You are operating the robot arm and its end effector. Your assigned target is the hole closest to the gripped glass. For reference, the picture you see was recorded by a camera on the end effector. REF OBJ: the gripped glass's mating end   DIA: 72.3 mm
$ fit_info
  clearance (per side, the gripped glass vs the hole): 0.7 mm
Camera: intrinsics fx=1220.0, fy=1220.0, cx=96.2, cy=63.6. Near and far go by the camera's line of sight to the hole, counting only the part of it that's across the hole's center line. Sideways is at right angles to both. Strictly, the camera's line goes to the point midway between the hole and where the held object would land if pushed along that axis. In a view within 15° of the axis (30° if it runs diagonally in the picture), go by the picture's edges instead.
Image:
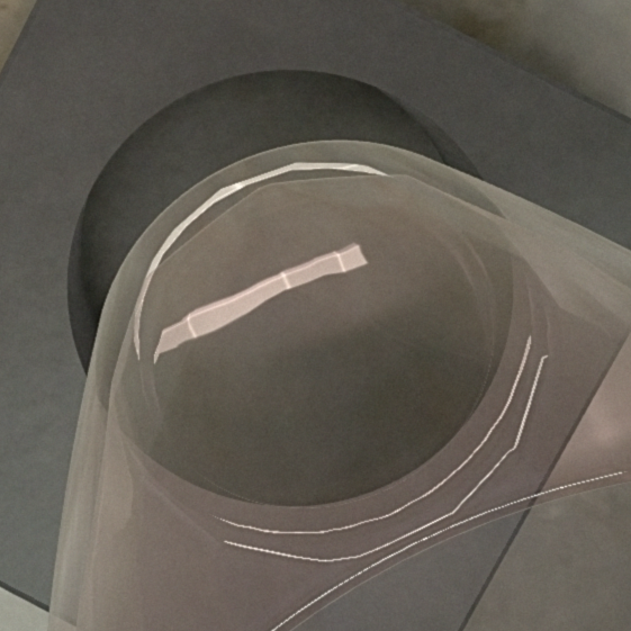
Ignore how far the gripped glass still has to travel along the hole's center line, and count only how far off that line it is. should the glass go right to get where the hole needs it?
no
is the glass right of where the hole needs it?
yes
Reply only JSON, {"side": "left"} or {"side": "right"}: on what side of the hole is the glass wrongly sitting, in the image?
{"side": "right"}
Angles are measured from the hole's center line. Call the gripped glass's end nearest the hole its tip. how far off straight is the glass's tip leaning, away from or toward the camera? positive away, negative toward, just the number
-12.9°
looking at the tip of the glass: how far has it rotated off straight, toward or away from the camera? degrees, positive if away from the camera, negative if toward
-12.9°
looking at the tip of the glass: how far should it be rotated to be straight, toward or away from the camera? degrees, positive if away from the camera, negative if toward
+12.9°
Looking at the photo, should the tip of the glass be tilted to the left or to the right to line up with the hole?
To the right.
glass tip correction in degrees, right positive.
2.7
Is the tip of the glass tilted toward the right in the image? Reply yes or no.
no
